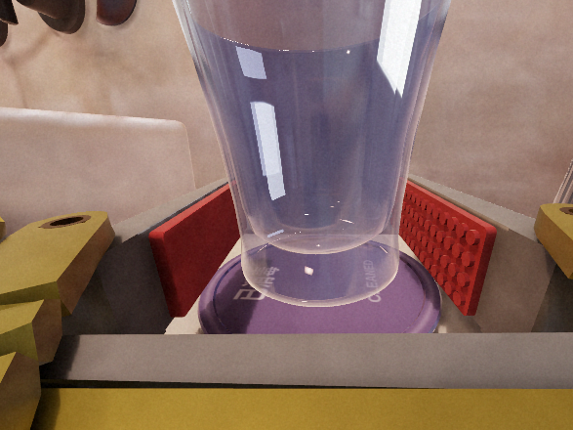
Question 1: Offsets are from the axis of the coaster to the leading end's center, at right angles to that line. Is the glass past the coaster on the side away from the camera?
Yes
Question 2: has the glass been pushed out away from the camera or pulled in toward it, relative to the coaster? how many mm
pushed out away from the camera, 6.0 mm
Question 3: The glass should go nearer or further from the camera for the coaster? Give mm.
Nearer, 6.0 mm.
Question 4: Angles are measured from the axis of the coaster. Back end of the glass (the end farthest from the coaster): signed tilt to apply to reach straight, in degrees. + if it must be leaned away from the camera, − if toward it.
3°
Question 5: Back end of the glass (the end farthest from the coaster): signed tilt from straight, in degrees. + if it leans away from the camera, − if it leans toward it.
-3°
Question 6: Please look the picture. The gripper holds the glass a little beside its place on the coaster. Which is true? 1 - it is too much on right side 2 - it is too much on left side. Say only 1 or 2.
1
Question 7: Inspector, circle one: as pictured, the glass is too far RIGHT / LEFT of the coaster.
Right
